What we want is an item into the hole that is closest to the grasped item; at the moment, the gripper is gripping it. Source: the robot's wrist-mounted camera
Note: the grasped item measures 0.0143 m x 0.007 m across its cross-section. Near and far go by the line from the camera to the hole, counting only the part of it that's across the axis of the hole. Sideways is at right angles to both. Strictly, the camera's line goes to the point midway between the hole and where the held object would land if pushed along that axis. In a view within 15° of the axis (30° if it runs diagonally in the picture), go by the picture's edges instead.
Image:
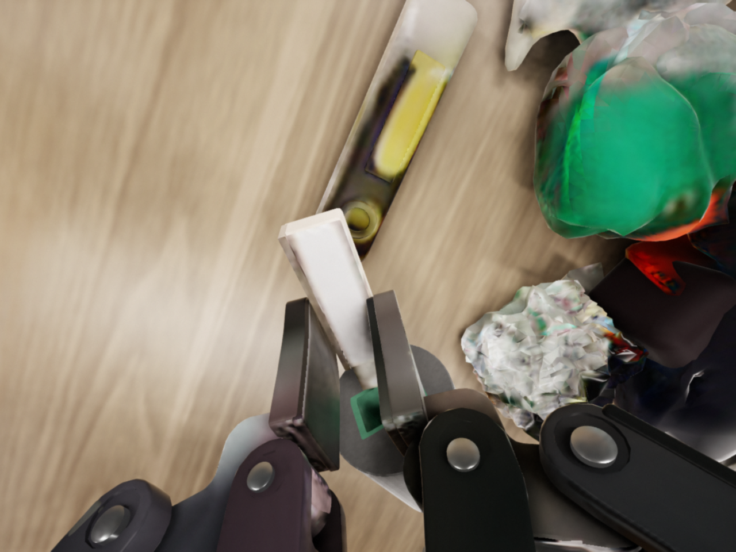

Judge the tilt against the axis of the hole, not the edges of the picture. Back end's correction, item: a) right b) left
b

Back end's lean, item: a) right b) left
a

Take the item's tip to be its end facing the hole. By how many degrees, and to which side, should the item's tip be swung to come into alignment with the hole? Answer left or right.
9.2 degrees, right

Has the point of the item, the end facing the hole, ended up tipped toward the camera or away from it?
Toward the camera

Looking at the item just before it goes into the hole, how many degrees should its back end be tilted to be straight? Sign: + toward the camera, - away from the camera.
+4.7°

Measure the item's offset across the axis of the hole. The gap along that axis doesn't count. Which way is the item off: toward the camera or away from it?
Away from the camera, 6.3 mm.

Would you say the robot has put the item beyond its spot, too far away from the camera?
Yes

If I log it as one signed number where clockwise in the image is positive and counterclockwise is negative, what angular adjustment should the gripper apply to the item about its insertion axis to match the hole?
-12.3°

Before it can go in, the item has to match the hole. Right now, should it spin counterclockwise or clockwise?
counterclockwise
